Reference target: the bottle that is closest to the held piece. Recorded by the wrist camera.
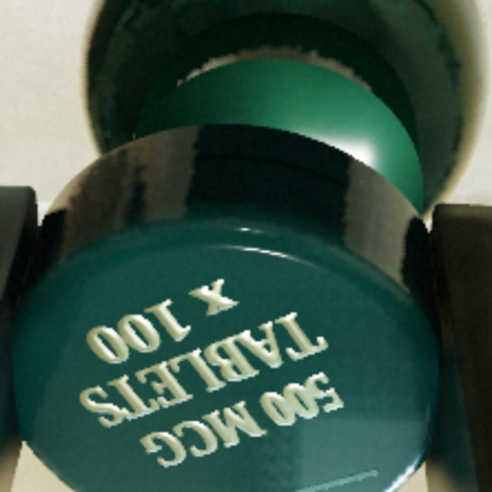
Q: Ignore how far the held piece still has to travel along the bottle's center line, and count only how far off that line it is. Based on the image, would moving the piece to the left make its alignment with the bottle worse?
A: Yes
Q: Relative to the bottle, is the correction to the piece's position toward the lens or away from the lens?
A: Toward the lens
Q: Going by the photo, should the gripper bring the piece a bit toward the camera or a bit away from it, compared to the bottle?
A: A bit toward the camera, 6.3 mm.
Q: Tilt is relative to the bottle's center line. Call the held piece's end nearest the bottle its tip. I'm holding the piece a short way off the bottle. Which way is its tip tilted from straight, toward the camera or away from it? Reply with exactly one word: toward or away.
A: toward
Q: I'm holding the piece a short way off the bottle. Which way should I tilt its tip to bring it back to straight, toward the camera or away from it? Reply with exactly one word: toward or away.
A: away
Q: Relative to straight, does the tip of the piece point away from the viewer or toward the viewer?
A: toward
